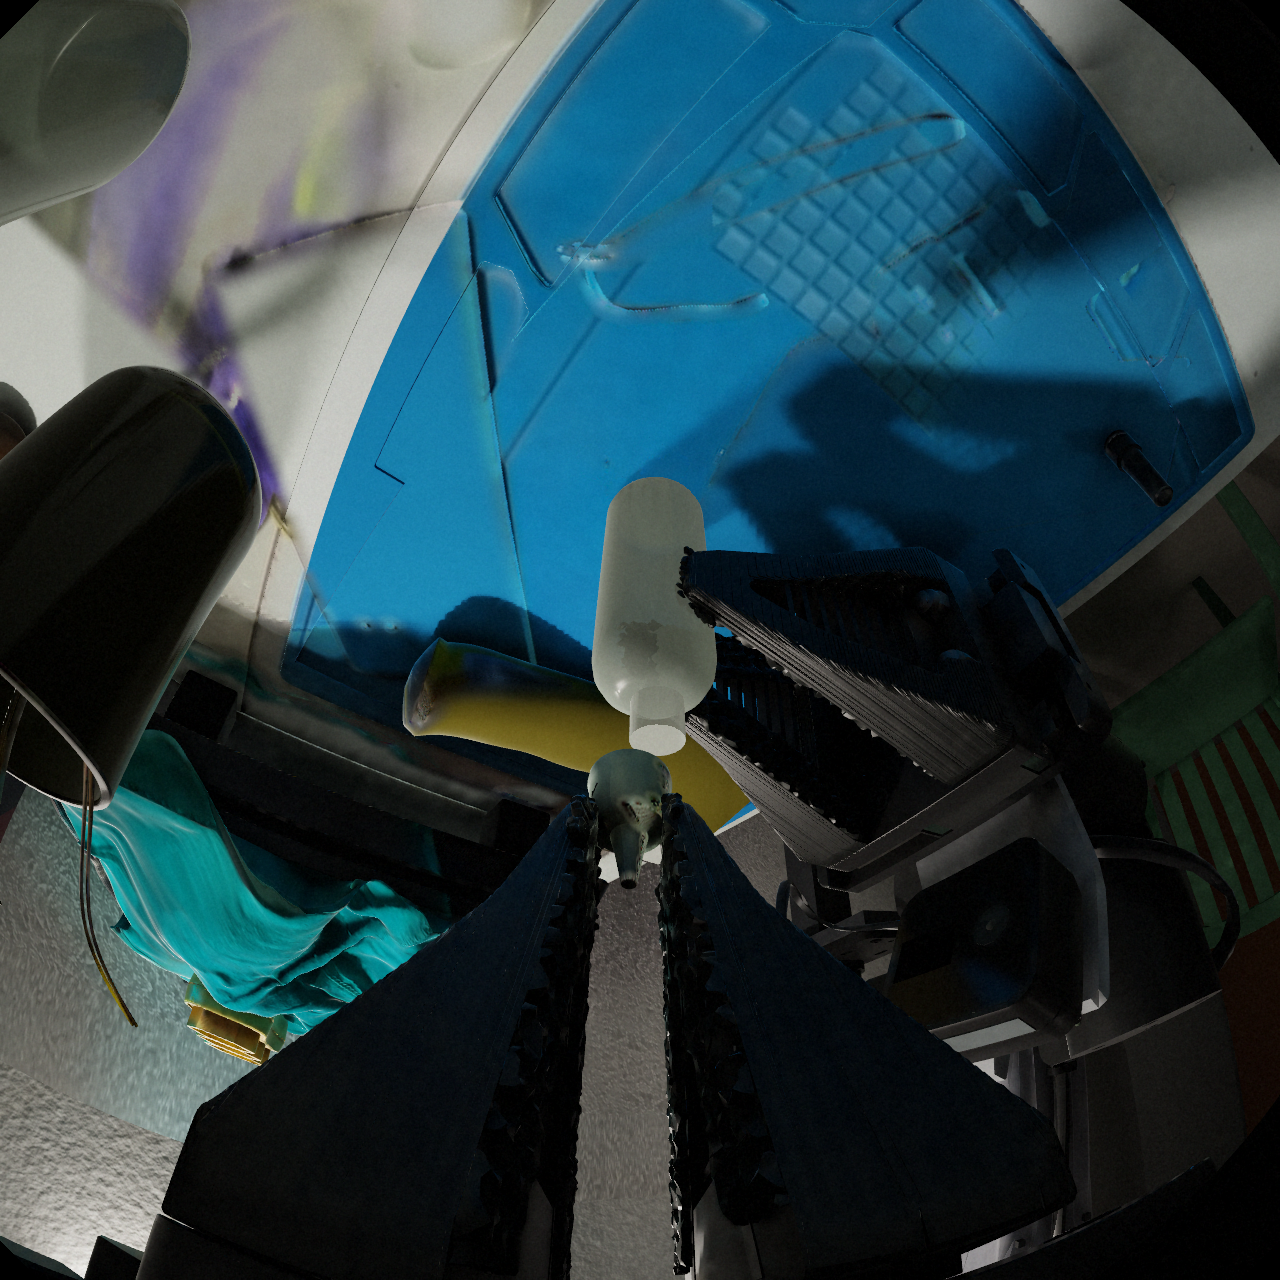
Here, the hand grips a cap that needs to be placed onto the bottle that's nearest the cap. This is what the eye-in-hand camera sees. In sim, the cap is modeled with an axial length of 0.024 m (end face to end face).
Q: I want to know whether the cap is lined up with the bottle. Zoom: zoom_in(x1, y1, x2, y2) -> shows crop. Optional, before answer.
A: zoom_in(480, 620, 840, 980)
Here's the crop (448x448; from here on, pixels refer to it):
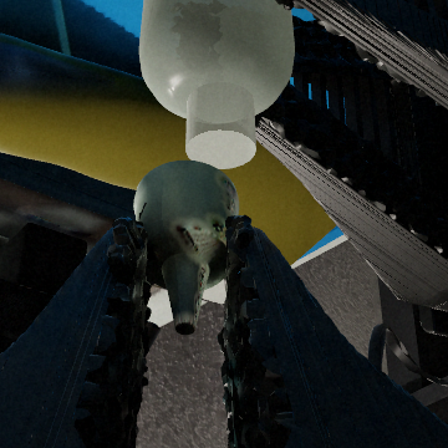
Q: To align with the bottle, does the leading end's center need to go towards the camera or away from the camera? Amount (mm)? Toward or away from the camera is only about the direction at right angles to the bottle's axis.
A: 3.1 mm away
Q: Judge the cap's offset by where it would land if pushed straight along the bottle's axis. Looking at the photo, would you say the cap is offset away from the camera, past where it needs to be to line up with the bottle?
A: No
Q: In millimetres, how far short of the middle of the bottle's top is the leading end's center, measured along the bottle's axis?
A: 10.9 mm
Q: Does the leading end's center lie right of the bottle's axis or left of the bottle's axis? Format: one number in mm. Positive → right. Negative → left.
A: -5.0
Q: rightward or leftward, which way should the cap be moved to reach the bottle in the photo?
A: rightward
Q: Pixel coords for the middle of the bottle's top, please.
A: (221, 150)
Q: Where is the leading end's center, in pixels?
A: (186, 201)
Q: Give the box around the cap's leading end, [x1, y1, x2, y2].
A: [134, 159, 238, 239]
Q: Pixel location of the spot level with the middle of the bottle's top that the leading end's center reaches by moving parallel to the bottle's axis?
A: (188, 138)
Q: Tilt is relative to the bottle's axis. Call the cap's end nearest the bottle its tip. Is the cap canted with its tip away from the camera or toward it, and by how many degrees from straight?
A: Tip away from the camera, 19.9°
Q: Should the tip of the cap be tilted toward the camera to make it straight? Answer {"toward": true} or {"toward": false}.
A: {"toward": true}
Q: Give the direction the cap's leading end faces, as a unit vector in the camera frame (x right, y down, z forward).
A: [0.00, -0.45, 0.89]
